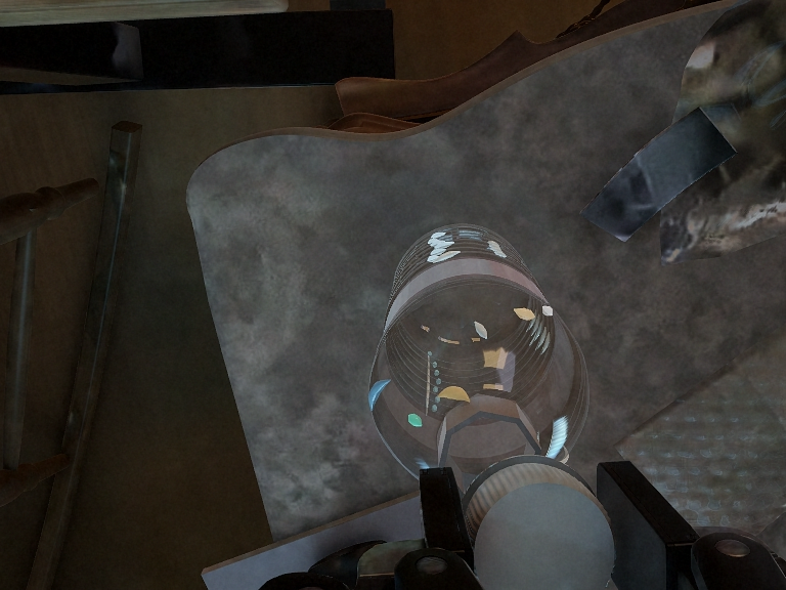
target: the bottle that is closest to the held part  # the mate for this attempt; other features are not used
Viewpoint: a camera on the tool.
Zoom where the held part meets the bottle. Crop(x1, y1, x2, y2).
crop(400, 320, 670, 590)
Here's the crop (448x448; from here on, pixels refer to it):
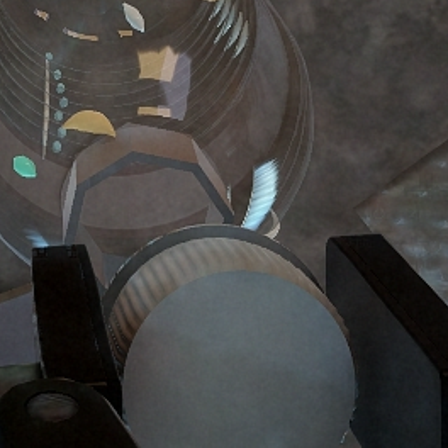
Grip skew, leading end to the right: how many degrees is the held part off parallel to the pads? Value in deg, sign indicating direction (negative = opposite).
0
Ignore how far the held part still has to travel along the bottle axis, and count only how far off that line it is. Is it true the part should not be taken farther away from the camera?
Yes
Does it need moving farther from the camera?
No.
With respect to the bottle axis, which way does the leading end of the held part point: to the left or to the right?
Left
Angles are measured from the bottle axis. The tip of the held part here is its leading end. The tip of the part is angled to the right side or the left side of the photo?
It is angled to the left side.
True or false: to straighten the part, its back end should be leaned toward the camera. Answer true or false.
false
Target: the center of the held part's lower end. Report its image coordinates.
[212, 344]
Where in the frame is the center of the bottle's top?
[148, 231]
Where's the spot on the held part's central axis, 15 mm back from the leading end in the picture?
[238, 385]
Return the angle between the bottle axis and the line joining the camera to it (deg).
25°
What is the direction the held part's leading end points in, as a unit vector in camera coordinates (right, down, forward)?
[-0.02, -0.01, 1.00]
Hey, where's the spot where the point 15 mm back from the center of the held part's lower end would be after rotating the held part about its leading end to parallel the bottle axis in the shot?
[228, 410]
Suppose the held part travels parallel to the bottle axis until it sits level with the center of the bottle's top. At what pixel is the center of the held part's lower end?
[193, 264]
